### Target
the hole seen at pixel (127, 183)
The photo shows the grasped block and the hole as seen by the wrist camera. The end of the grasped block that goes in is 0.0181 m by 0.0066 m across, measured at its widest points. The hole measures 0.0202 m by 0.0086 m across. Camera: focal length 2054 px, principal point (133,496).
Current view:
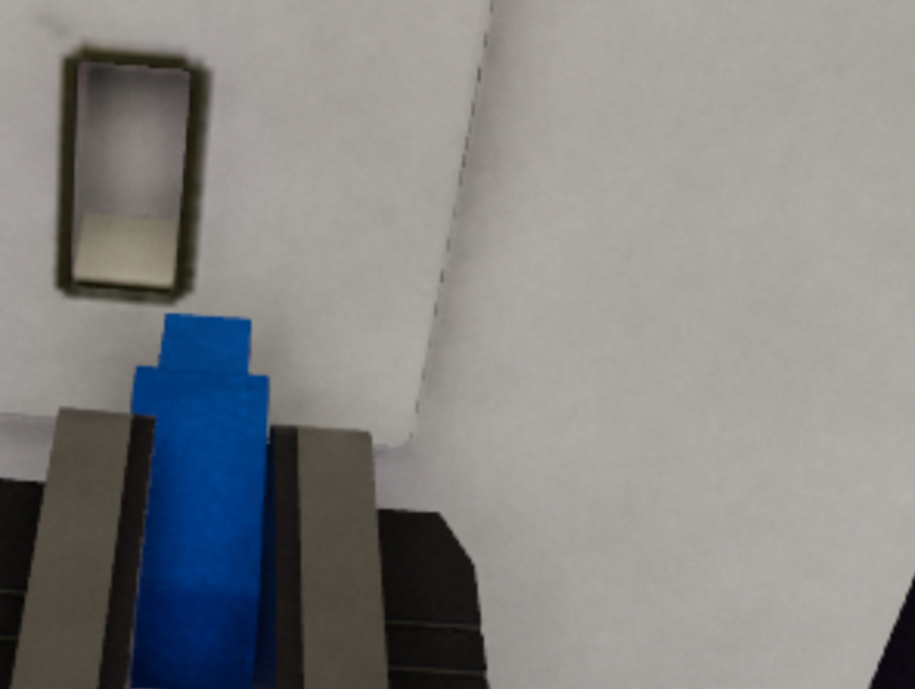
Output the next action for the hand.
Turn the grasped block 2.6 degrees clockwise, as seen from its rear end. Shift the grasped block 8 mm left and 11 mm toward the camera. Then push it straight in.

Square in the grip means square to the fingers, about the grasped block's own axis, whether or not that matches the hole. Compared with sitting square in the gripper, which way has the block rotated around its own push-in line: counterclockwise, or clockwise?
It has rotated counterclockwise, by 3.2 degrees.

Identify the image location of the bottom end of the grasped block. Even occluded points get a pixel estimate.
(205,410)

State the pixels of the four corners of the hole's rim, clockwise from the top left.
(76,62), (191,71), (174,295), (69,286)

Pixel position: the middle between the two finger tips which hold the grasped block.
(199,583)

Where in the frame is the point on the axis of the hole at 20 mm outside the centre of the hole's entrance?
(106,333)

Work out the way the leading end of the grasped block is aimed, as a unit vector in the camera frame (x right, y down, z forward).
[0.07, -0.64, 0.76]

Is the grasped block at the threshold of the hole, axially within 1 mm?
no

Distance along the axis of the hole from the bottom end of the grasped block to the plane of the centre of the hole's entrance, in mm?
13 mm

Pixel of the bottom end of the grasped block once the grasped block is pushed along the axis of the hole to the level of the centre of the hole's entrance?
(212,313)

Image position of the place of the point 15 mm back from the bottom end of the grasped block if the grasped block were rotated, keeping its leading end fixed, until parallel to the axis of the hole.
(195,539)
